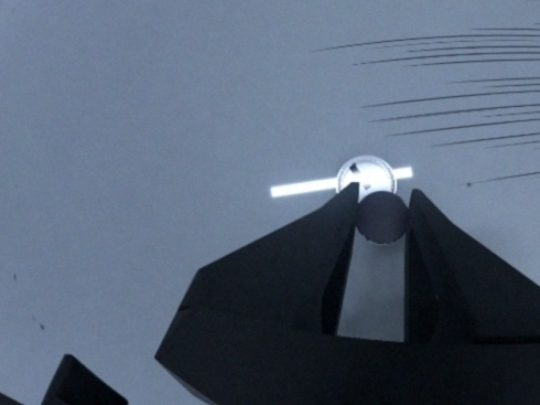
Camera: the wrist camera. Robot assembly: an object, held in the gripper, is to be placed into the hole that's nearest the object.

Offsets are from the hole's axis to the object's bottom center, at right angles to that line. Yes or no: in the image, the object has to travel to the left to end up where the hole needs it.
Yes
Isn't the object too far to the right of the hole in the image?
Yes
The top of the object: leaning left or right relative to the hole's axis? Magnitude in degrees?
Hard to tell from this view: somewhere between 7.0° left and 31.0° right. I'd look again from closer, or from another side.
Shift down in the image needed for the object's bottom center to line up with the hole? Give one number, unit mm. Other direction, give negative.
-17.5
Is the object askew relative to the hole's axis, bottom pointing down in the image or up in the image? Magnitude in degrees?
Can't tell exactly from this view: probably between 12.0° up and 26.0° down. A closer look or another angle would help.
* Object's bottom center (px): (381, 218)
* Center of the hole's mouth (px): (366, 183)
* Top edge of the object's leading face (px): (381, 192)
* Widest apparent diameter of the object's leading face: 54 px
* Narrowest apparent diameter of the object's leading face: 52 px
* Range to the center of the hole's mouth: 15.5 cm
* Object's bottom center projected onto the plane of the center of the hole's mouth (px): (380, 220)
